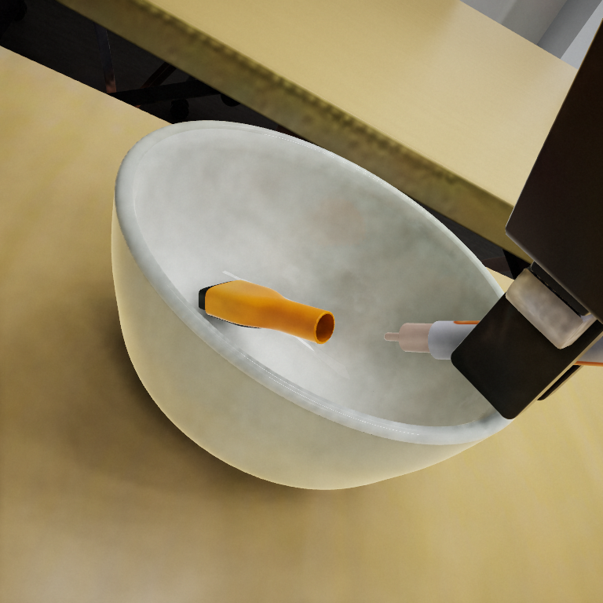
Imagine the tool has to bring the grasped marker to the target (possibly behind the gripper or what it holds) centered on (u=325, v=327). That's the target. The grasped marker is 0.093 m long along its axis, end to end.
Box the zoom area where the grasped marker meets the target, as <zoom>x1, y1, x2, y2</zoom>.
<zoom>240, 200, 480, 440</zoom>
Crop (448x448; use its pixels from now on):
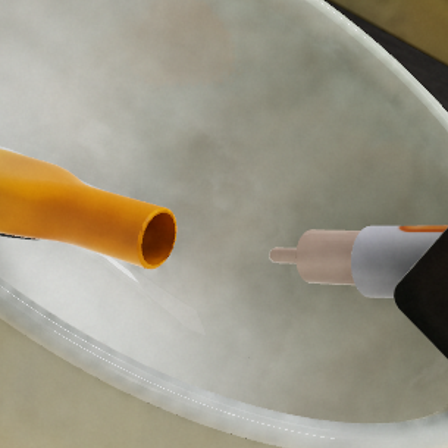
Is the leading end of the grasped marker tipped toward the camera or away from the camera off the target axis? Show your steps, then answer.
If it were straight, the grasped marker would be seen about 60° from end-on
It's seen about 54° from end-on
Its rear end leans 60 - 54 = 6° toward the camera, so its leading end points away from the camera
Final answer: away
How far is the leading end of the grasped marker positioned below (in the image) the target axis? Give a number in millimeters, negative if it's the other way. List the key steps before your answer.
Leading end at [270, 255], target at [158, 238]
Gap along the axis ≈ 20.1 mm
Pushed straight in, it lands at [167, 224]
Its miss has a component of 16.5 px up in the image
Scale that way ≈ 6.18 px/mm
Offset = 16.5 / 6.18 = 2.7 mm
Final answer: -2.7
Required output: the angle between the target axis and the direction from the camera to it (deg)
55
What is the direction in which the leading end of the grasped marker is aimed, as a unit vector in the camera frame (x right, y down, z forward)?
[-0.74, 0.01, 0.67]
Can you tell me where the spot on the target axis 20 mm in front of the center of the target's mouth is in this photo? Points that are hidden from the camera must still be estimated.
[261, 270]
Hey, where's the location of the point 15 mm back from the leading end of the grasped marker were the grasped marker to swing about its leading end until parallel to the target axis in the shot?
[355, 280]
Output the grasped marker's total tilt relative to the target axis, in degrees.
14
